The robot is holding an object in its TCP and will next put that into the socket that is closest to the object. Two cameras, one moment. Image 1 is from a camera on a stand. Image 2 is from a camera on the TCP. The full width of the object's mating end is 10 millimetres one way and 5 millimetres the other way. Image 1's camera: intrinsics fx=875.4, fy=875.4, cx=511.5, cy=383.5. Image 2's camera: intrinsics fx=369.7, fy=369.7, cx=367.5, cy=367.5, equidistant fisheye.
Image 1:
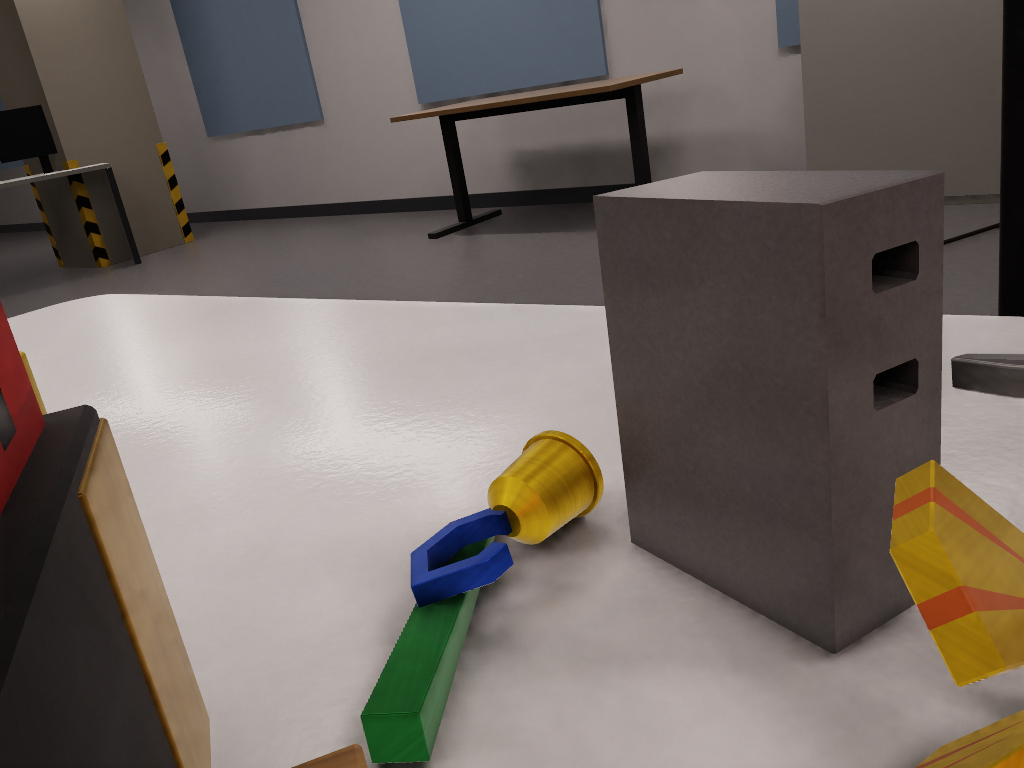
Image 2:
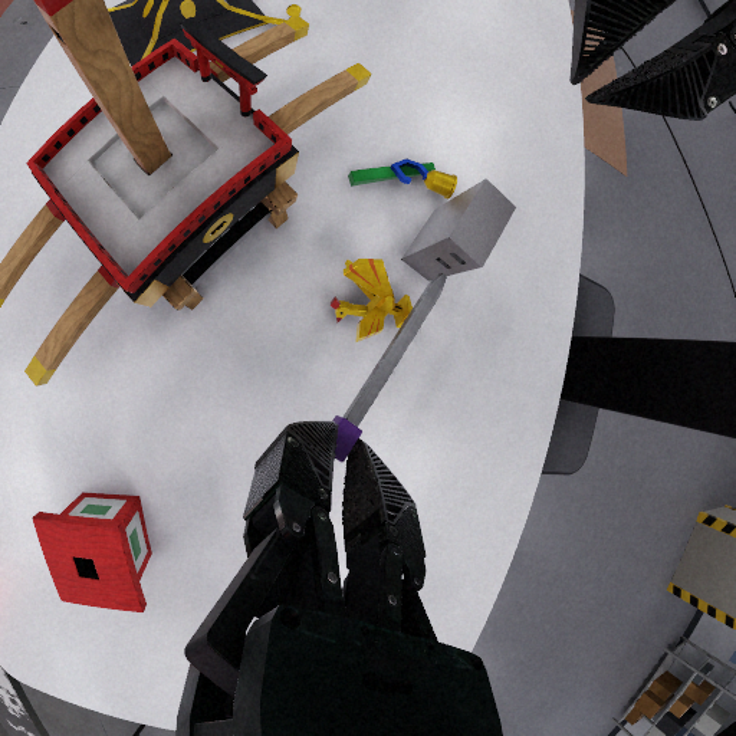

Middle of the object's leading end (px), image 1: (957,370)
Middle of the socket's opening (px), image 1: (896,384)
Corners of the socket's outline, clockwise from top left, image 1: (873,375), (918,356), (918,392), (873,412)
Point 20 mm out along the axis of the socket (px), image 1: (1020,412)
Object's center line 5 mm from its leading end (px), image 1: (987,372)
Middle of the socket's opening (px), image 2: (443,263)
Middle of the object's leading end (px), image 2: (443,275)
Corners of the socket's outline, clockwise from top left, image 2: (435,258), (439,257), (451,267), (447,269)
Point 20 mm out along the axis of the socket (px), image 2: (428,286)
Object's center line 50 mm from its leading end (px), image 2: (406,333)
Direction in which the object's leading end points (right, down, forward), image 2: [0.53, -0.82, 0.23]
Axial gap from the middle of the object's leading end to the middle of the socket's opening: 8.2 mm
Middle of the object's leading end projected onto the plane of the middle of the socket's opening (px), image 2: (449,265)
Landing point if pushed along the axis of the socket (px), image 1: (909,361)
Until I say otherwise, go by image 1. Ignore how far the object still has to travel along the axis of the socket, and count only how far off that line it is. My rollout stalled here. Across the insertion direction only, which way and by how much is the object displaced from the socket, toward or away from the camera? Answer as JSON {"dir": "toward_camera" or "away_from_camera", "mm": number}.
{"dir": "away_from_camera", "mm": 1.9}
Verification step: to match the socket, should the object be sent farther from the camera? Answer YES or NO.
NO
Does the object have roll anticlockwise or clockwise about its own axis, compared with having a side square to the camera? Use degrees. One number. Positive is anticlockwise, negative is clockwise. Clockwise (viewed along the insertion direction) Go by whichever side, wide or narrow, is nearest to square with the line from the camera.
12
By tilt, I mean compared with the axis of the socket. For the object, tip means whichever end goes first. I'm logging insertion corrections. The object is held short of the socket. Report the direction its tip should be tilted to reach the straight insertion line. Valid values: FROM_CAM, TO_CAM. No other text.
TO_CAM
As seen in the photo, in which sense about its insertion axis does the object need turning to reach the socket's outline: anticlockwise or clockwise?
anticlockwise
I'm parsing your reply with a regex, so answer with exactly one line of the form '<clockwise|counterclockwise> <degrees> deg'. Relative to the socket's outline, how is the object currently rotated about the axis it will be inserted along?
clockwise 6 deg
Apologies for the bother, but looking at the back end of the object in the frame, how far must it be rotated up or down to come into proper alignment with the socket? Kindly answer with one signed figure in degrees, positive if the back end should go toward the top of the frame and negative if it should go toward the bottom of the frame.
-6°
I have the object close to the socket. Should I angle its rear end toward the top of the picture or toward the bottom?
Bottom
